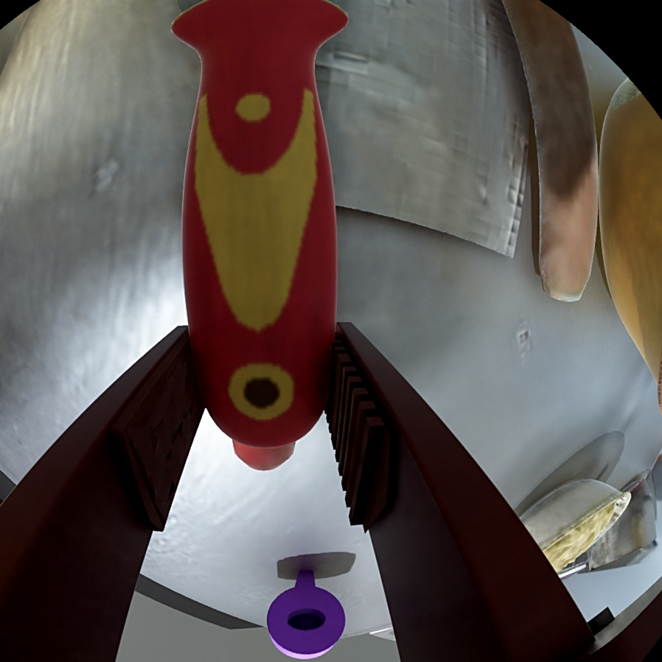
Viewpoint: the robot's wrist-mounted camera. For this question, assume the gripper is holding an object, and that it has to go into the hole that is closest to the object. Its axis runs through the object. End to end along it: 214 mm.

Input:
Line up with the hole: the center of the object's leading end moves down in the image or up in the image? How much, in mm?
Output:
Up, 9.9 mm
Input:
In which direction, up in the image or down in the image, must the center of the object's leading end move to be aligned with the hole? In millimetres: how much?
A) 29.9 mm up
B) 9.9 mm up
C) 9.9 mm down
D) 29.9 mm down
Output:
B
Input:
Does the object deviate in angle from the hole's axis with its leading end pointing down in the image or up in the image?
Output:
Down
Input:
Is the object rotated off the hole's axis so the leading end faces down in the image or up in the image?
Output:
Down
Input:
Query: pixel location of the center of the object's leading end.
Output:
(267,443)
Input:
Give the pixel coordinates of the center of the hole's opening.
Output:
(306,619)
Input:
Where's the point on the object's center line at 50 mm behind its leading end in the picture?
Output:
(258,233)
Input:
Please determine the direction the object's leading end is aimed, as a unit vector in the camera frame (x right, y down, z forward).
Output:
[0.01, 0.92, 0.40]
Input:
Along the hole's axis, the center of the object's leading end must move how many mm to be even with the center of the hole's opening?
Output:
Can't tell exactly from nearly end-on: probably 194 to 224 mm. A look from the side would settle it.
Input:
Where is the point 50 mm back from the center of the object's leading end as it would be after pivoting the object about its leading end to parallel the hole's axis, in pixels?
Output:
(259,234)
